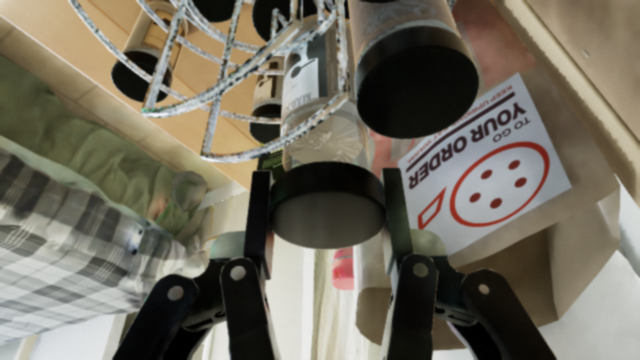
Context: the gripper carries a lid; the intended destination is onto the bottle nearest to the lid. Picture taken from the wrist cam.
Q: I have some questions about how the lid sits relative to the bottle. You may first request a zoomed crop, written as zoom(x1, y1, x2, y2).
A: zoom(200, 20, 440, 260)
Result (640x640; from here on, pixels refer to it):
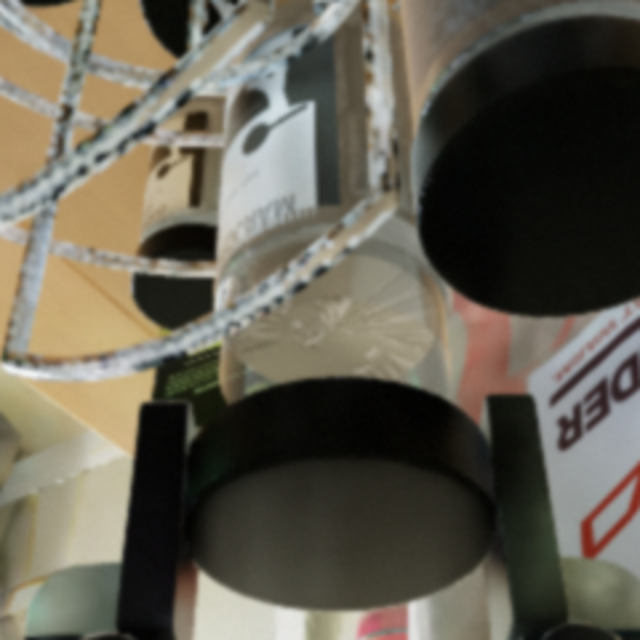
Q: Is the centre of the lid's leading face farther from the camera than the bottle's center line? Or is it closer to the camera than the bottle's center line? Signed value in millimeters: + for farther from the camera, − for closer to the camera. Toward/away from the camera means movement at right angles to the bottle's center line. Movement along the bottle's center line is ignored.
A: -9.7
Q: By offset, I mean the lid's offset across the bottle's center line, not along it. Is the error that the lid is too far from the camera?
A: No
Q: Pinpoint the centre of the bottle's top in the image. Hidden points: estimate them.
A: (333, 329)
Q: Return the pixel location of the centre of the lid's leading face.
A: (338, 471)
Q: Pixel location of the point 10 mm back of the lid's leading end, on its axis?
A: (339, 529)
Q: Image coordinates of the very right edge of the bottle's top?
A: (438, 326)
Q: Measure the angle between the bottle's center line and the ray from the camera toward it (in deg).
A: 48
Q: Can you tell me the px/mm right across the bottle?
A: 5.6
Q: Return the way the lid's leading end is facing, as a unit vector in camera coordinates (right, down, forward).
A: [-0.01, -0.80, 0.60]
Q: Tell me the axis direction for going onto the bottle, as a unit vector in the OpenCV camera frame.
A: [-0.01, -0.81, 0.59]
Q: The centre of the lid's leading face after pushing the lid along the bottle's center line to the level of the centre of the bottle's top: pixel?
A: (333, 291)
